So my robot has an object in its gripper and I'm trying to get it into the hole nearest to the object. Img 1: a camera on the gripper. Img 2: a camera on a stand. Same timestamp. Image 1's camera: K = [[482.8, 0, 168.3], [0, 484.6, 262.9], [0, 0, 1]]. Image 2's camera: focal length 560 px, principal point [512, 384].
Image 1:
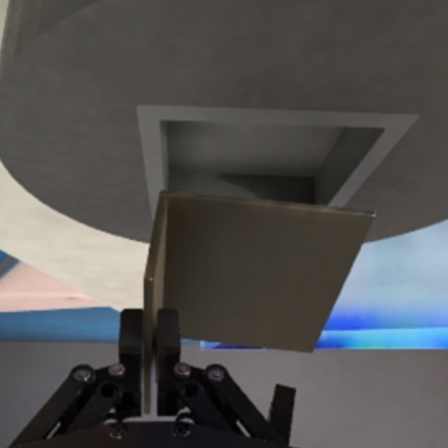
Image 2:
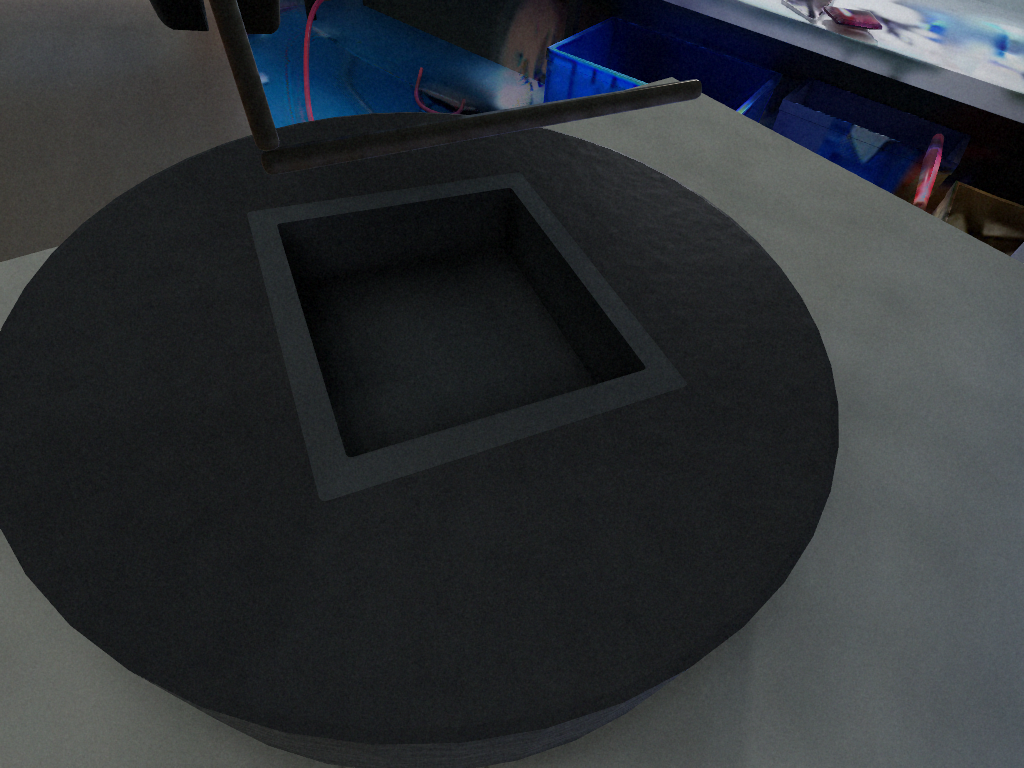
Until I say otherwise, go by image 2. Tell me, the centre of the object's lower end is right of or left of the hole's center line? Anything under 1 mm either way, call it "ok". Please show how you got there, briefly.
Leading end at [439, 136], hole at [448, 291]
Gap along the axis ≈ 42.4 mm
Pushed straight in, it lands at [440, 291]
Its miss has a component of 8.2 px left
Scale that way ≈ 3.76 px/mm
Offset = 8.2 / 3.76 = 2.2 mm
=> Left
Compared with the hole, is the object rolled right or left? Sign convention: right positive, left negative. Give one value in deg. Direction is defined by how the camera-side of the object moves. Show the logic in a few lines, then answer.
Across its leading end, its midline runs from [266, 167] to [586, 111]
Matched to the hole, that would run from [266, 167] to [585, 111]
So it's rolled about 1° left
=> -1
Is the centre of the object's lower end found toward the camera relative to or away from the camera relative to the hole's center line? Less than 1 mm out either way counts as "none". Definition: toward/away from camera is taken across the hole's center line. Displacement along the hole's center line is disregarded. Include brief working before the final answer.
Image 2: leading end at [439, 136], hole at [448, 291]
Image 1: leading end at [247, 280], hole at [252, 180]
Let g be the gap along the axis, d the offset away from image 2's camera, and s the offset to the right in image 2
s ≈ -2.2 mm
In image 2 it looks 31.8 mm out along the axis: 0.75 g + 0.66 d + 0.01 s = 31.8
In image 1 it looks 37.8 mm out along the axis: 0.9 g - 0.38 d + 0.21 s = 37.8
Solving: g = 42.5 mm, d = -0.1 mm
=> none
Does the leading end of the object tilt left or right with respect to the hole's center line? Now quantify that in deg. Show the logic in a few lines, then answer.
Leading end at [439, 136]
20 mm back along its center line: [418, 25]
If it were straight, that would be at [439, 29]
The difference has a component of 22.0 px left
At about 5.4 px/mm, that's 22.0 / 5.4 = 4.1 mm
Its rear end leans asin(4.1 / 20) = 12° that way, so its leading end points right
=> Right, 12 deg
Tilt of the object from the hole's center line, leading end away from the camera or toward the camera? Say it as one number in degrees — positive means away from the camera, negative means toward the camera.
-25
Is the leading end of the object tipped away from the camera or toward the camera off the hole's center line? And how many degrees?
Toward, 25 deg
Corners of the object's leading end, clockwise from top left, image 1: [160, 188], [375, 209], [312, 348], [155, 331]
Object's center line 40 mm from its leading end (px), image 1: [248, 371]
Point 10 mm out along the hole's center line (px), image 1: [252, 203]
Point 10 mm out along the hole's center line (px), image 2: [448, 261]
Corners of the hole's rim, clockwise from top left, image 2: [276, 223], [510, 187], [647, 368], [347, 458]
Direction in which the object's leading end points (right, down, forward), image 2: [0.15, 0.89, 0.44]
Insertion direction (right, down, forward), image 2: [-0.10, 0.63, 0.77]
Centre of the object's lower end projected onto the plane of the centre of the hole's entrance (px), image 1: [248, 179]
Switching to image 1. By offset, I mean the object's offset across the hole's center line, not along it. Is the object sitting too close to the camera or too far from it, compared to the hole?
Too close
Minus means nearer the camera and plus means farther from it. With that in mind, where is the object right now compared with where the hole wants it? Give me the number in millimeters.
-1.0 mm
